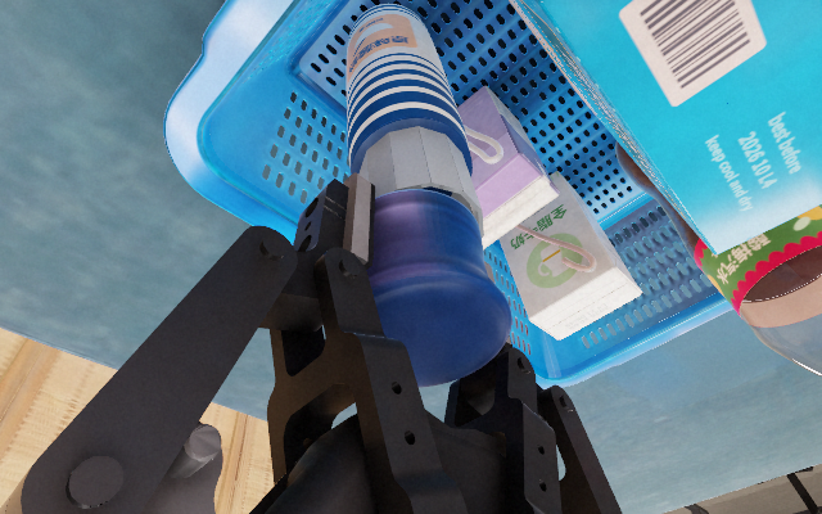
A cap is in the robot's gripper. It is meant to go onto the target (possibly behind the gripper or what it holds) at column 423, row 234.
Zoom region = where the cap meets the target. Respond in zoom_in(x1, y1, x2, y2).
zoom_in(300, 110, 550, 360)
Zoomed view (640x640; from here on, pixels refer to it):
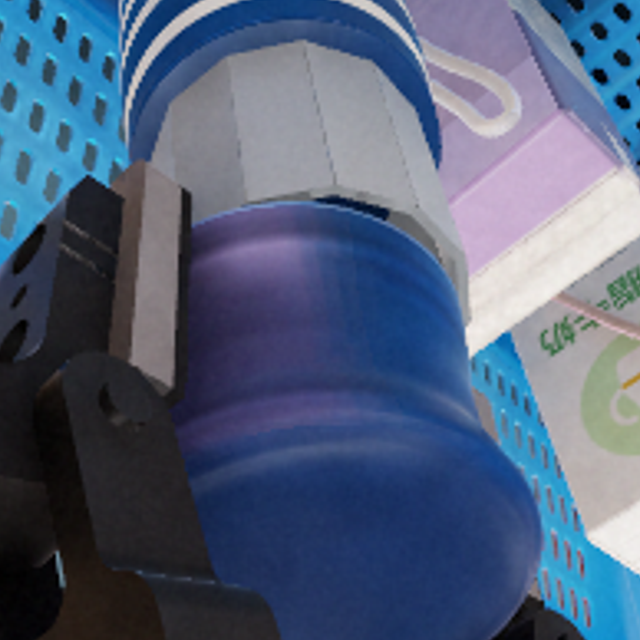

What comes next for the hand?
Move the cap 4.9 mm right and 3.1 mm towards the camera. Then slide it straight on.
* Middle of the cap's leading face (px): (281, 354)
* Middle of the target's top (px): (314, 319)
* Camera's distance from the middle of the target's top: 14.8 cm
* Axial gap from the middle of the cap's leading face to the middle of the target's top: 2.1 mm
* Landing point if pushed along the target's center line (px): (279, 343)
